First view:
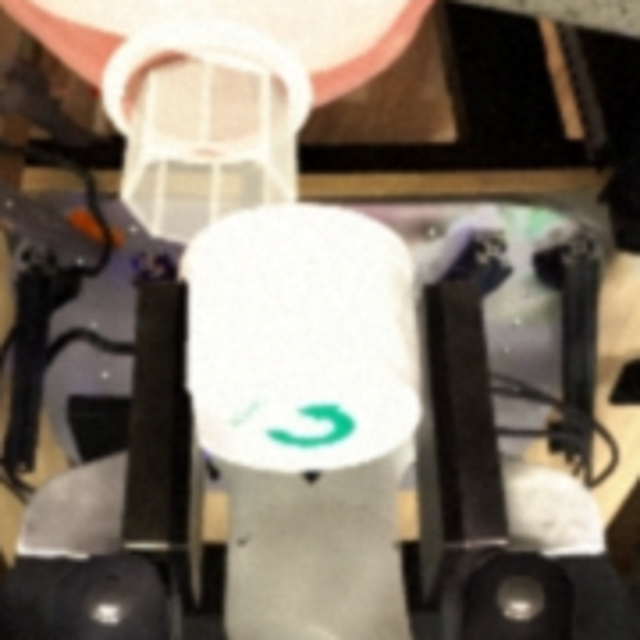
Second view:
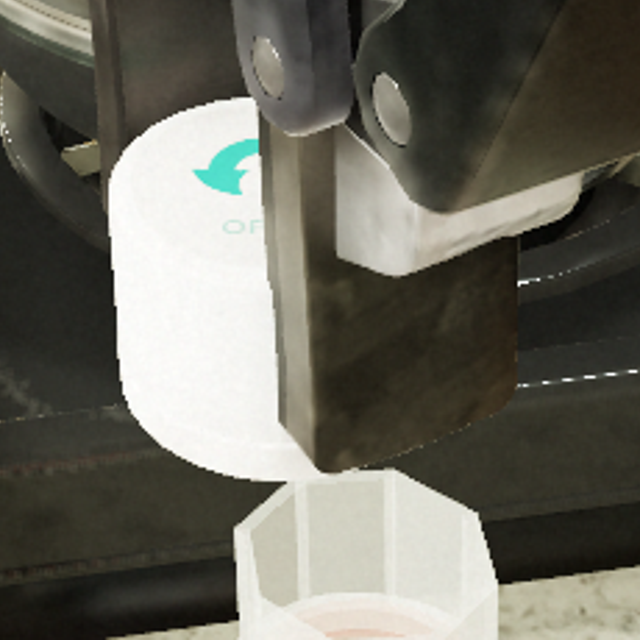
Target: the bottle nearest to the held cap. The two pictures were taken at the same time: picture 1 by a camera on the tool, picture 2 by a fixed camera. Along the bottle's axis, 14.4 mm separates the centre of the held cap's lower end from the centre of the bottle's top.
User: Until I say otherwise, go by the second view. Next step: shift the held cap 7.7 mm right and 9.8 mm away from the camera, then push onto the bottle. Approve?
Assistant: Not yet. That move goes the wrong way. Shift the held cap 7.7 mm right and 9.8 mm toward the camera. Then guide it straight on.
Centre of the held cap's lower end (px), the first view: x=296, y=273
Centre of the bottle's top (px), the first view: x=208, y=199
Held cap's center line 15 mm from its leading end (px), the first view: x=297, y=368
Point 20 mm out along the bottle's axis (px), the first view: x=202, y=315
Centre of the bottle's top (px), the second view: x=363, y=555
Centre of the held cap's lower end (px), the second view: x=276, y=372
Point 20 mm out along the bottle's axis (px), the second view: x=360, y=396
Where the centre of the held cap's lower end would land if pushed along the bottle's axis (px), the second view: x=280, y=482
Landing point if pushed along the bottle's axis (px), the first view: x=295, y=190
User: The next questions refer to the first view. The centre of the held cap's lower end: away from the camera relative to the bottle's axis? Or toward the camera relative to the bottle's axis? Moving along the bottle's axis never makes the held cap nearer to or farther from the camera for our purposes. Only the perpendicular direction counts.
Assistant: Toward
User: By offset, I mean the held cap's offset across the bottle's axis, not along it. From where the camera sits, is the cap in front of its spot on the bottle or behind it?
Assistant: in front
